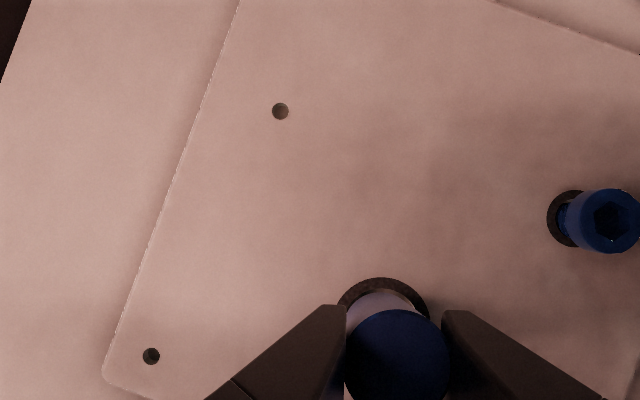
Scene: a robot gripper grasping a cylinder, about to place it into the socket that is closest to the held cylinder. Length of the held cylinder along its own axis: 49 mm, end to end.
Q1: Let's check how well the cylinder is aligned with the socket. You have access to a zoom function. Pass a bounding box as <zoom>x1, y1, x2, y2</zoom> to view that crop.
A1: <zoom>290, 210, 480, 400</zoom>
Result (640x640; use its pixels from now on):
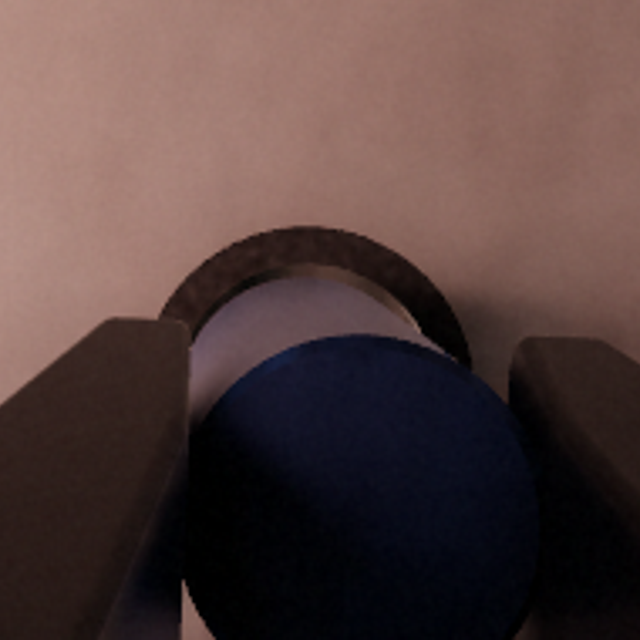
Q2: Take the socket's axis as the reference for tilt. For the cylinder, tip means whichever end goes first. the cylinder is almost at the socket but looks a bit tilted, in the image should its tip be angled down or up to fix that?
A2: its tip should be angled up.
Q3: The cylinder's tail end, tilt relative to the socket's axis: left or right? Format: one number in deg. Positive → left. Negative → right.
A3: +1
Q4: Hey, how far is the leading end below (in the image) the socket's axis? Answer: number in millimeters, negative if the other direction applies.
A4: -0.1
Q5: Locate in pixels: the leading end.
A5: (304, 401)
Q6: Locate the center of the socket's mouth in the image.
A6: (307, 394)
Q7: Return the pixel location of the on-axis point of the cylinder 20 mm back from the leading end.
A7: (323, 439)
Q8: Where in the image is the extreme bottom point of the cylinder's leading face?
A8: (304, 528)
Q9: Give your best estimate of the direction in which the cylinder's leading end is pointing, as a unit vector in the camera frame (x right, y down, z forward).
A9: [0.04, 0.09, 1.00]
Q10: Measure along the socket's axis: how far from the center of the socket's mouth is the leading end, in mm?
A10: Can't tell exactly from nearly end-on: about 0 to 11 mm. A look from the side would settle it.
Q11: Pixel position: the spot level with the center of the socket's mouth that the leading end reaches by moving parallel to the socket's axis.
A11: (300, 393)
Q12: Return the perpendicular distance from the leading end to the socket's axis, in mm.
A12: 0.5
